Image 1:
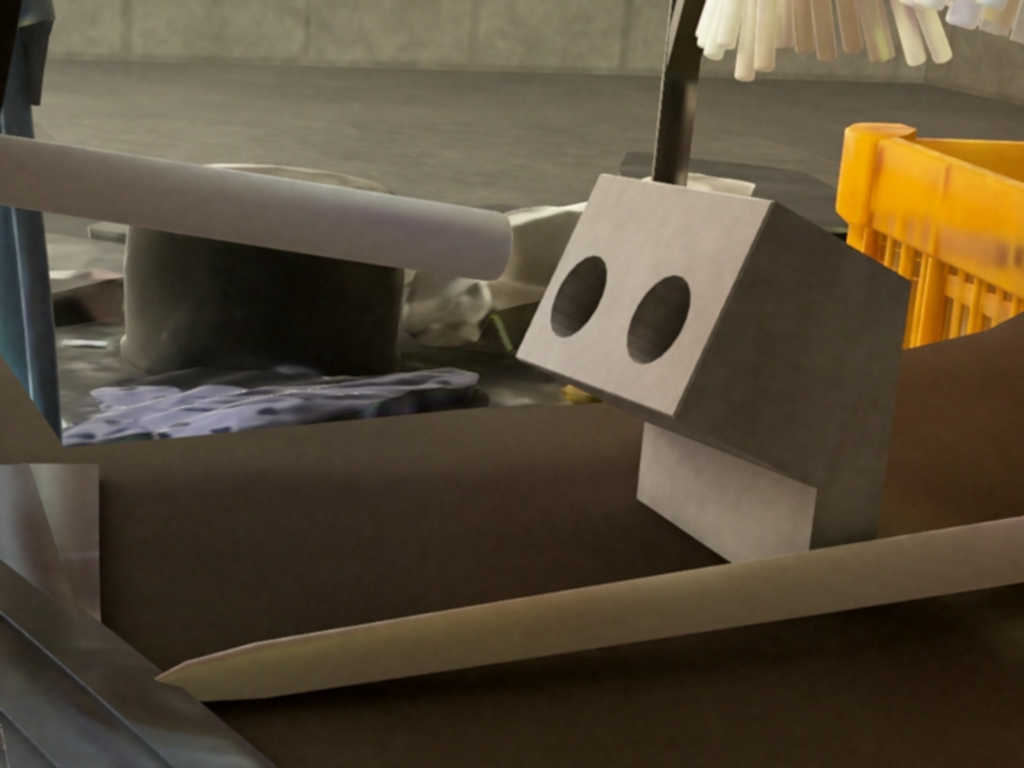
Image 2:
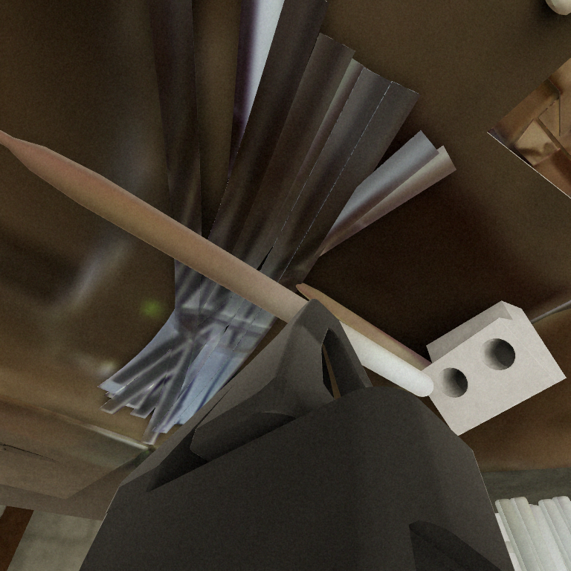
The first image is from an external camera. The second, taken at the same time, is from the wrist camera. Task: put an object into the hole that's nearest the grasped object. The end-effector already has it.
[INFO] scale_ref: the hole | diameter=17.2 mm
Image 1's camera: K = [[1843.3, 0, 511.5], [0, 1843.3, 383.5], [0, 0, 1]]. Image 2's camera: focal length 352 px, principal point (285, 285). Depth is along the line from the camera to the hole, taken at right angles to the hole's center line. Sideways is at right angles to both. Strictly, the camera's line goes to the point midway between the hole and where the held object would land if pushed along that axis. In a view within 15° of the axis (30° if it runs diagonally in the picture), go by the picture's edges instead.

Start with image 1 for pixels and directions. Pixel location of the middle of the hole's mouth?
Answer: (658, 319)
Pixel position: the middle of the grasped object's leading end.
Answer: (504, 248)
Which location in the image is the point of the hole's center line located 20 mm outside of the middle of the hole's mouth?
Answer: (569, 273)
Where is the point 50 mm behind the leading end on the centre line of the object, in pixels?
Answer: (207, 202)
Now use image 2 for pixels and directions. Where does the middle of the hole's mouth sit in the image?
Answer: (452, 382)
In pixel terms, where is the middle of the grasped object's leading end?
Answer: (423, 386)
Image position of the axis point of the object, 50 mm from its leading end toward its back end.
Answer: (373, 356)
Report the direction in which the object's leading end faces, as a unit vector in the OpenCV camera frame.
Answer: [0.68, 0.43, 0.59]
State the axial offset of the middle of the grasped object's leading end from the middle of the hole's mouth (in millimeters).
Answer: 34.0 mm
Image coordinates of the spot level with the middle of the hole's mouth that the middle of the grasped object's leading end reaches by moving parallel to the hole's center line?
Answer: (448, 381)
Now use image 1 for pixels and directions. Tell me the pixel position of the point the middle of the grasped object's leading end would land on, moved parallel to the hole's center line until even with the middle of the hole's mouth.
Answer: (659, 329)
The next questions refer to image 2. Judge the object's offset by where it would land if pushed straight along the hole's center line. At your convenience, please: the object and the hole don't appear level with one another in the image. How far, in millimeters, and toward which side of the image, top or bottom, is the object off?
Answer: Toward the top, 1.0 mm
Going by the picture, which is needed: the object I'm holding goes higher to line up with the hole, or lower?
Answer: lower
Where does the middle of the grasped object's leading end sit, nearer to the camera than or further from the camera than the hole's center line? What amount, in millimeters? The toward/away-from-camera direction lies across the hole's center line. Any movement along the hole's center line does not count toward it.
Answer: Further, 2.1 mm
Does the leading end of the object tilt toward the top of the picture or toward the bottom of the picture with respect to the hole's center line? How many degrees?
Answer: Down, 19°
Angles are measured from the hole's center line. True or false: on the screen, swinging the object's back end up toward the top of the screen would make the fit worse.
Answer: True
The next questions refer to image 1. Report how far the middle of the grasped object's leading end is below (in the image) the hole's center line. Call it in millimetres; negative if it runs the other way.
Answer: 1.4
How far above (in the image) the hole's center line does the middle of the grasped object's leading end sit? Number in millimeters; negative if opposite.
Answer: -1.4
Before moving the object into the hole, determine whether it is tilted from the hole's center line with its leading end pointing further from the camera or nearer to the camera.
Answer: Nearer
